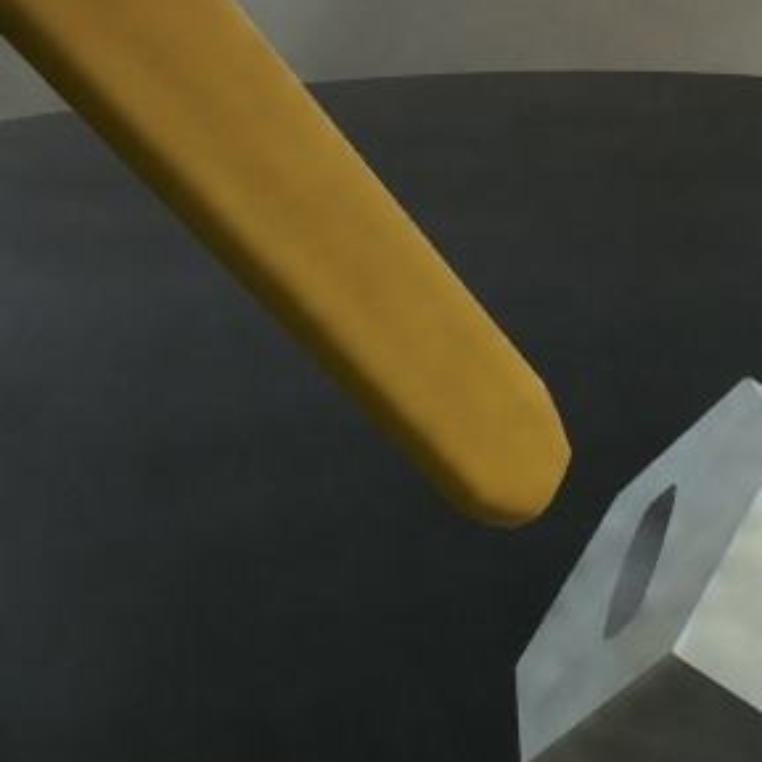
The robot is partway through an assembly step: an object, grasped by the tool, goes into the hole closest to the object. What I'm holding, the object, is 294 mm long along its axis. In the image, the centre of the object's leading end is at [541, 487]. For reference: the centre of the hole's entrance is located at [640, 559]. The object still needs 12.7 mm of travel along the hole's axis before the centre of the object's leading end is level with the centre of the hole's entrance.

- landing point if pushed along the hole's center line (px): [642, 557]
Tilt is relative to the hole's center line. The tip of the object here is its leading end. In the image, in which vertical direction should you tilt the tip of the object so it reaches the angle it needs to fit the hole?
Up
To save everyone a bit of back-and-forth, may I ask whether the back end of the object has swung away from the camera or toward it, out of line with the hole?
Toward
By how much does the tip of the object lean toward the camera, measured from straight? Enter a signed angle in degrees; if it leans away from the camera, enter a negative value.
-10.5°
